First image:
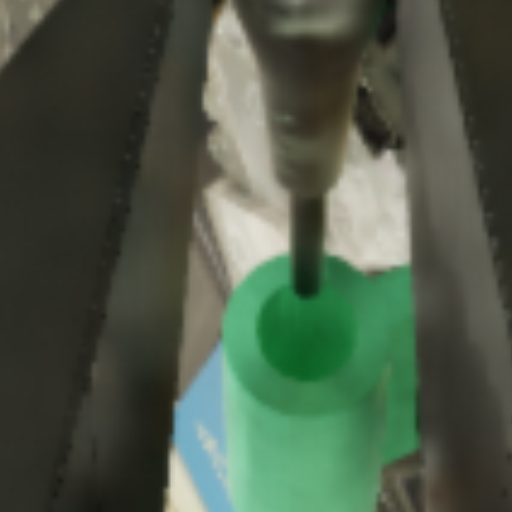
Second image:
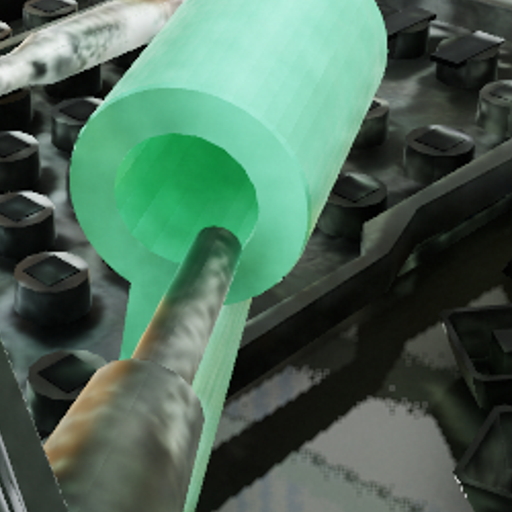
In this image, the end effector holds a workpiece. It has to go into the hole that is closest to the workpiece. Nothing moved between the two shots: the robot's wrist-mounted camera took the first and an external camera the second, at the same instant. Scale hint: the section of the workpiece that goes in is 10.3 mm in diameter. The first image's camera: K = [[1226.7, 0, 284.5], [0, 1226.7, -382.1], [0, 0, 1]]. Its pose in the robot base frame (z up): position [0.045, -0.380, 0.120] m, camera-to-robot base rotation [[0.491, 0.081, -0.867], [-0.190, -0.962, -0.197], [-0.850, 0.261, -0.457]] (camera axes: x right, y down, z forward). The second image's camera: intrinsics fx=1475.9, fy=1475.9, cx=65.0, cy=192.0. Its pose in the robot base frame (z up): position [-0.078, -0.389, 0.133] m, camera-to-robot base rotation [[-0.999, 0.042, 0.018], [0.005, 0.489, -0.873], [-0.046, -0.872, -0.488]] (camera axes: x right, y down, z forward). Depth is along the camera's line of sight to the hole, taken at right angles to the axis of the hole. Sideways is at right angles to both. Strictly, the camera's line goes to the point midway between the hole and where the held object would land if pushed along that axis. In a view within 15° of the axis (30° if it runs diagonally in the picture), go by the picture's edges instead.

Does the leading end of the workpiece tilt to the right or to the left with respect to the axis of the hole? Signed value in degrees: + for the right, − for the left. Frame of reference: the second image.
-2.7

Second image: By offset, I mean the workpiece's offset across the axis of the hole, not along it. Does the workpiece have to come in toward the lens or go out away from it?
in

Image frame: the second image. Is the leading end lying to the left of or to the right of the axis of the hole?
right
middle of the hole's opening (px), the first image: (306, 329)
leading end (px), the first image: (307, 282)
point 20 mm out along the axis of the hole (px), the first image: (308, 235)
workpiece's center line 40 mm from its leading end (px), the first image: (308, 66)
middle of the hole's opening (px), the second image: (185, 200)
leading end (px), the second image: (217, 247)
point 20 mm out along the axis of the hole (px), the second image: (109, 323)
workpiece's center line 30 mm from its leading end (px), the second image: (117, 470)
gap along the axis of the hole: 2.9 mm
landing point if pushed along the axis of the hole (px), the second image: (226, 231)
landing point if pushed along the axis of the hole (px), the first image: (307, 295)
